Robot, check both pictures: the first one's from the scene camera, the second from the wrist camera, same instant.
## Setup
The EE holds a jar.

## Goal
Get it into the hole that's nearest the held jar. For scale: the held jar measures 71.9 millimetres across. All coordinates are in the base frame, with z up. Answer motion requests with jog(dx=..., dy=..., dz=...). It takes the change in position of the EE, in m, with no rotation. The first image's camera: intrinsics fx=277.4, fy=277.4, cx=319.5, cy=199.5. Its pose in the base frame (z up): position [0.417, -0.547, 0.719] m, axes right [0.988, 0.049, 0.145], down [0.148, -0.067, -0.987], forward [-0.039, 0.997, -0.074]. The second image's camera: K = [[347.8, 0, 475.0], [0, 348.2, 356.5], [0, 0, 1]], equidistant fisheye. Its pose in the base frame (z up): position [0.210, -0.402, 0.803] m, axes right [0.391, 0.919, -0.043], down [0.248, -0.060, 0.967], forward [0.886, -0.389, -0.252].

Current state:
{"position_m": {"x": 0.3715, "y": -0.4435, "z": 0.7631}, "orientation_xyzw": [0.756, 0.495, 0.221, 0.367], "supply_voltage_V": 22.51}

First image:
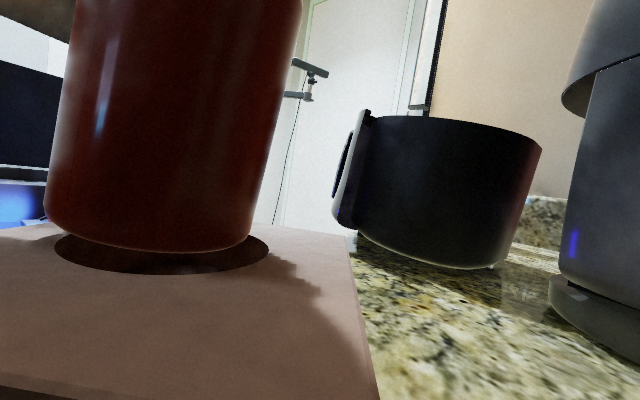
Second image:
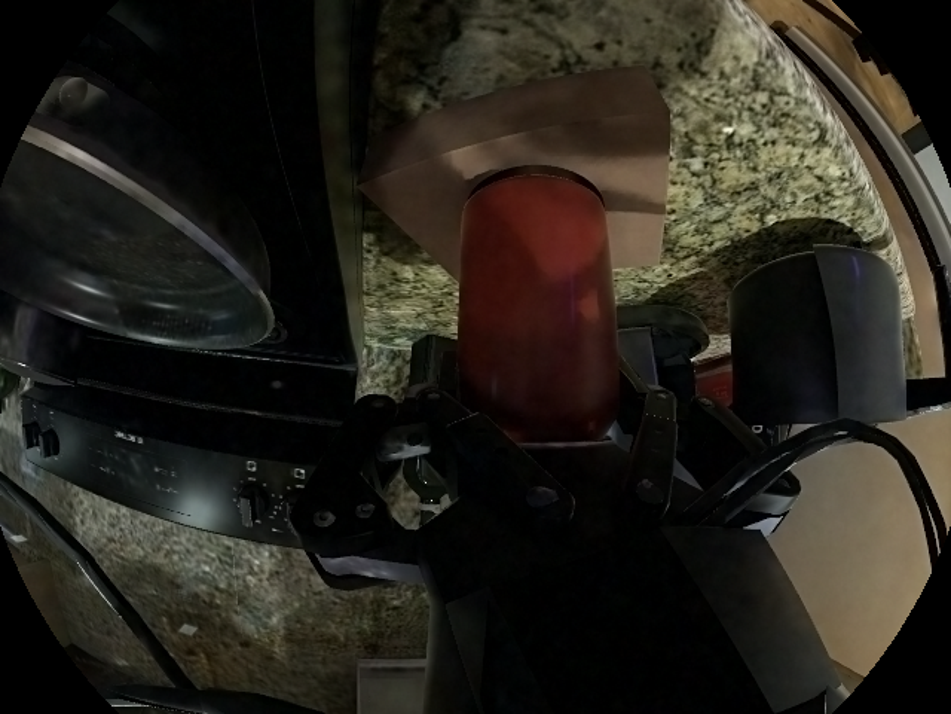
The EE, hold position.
jog(dx=0.0000, dy=0.0000, dz=0.0000)
